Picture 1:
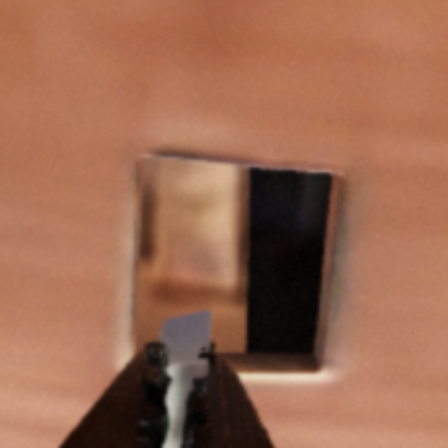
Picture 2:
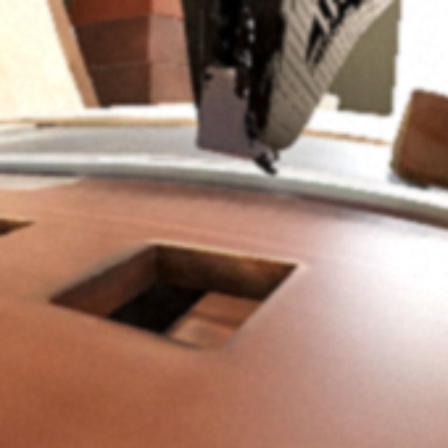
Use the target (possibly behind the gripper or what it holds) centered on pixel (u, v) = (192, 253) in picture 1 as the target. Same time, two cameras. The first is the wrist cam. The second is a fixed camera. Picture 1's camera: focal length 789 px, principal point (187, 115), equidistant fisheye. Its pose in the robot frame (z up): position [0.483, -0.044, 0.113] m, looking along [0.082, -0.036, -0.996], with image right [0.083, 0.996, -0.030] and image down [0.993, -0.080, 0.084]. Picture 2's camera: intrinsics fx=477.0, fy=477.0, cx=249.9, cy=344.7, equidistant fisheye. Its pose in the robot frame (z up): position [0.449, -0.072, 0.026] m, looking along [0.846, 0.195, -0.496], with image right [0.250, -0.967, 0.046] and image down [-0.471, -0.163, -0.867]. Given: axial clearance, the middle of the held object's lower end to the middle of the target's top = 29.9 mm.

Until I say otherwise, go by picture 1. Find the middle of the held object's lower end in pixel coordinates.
(182, 366)
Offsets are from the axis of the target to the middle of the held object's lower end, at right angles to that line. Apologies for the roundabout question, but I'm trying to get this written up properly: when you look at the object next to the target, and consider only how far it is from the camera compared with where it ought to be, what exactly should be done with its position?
Move it closer to the camera
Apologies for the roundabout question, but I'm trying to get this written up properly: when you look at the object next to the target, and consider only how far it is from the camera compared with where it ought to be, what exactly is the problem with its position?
It's too far from the camera
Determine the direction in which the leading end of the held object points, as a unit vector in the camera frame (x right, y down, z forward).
[0.05, -0.28, 0.96]
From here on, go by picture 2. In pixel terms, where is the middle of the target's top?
(214, 339)
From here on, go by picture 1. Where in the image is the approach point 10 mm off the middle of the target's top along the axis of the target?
(190, 270)
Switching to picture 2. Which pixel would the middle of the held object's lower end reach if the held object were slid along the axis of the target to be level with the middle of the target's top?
(233, 321)
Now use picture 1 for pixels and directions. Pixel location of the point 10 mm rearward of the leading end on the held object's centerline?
(177, 412)
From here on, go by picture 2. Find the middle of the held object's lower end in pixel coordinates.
(239, 156)
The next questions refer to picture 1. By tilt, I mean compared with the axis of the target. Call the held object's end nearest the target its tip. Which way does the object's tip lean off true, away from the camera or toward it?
Toward
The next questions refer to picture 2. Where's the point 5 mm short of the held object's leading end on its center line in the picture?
(243, 126)
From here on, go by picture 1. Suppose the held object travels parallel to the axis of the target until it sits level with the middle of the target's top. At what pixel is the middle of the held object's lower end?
(188, 297)
